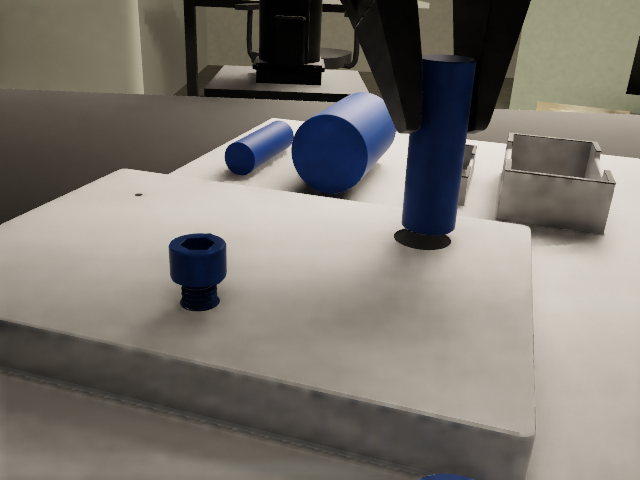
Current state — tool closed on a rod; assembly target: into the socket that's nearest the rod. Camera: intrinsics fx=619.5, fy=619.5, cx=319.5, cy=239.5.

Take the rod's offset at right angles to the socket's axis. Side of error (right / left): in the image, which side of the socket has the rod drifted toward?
Right
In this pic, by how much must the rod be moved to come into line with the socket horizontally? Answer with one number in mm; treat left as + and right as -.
+1.3 mm
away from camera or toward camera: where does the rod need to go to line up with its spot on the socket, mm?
toward camera, 3.4 mm
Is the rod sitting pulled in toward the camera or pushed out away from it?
Pushed out away from the camera, 3.4 mm.
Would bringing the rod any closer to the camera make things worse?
No
